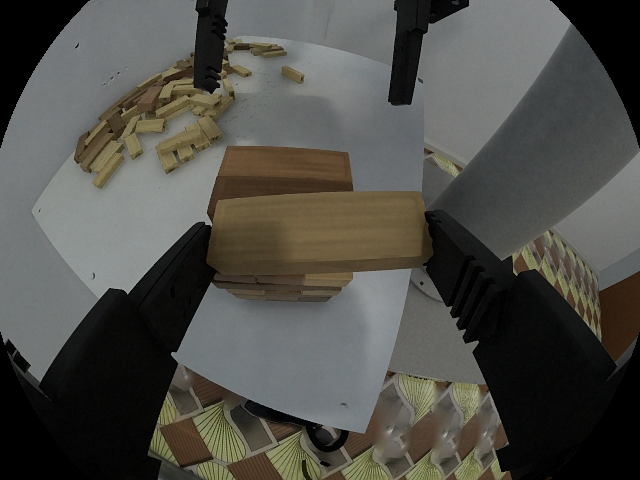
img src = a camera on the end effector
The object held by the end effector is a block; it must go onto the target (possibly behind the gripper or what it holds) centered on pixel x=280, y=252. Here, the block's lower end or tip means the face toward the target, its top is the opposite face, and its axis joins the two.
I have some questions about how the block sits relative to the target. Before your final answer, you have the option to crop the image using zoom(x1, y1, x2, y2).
zoom(140, 50, 460, 370)
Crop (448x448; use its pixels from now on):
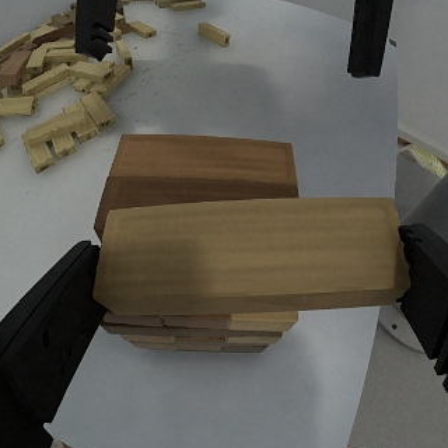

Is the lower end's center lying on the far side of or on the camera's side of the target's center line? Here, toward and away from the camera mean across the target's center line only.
camera's side

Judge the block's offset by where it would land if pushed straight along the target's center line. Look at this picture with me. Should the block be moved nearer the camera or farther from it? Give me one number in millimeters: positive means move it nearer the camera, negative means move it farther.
-5.8 mm

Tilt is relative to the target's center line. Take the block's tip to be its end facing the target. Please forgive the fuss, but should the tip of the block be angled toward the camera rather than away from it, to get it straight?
Yes

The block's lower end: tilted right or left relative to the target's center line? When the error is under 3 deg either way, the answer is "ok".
right

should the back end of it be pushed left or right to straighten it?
right
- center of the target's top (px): (197, 282)
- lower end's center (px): (252, 268)
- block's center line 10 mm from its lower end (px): (250, 249)
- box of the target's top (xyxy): [159, 249, 232, 318]
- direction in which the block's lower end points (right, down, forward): [0.04, 0.41, 0.91]
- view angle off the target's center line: 23 deg
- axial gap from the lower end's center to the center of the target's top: 27.4 mm
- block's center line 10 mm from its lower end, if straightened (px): (259, 248)
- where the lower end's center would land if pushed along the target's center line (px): (239, 305)
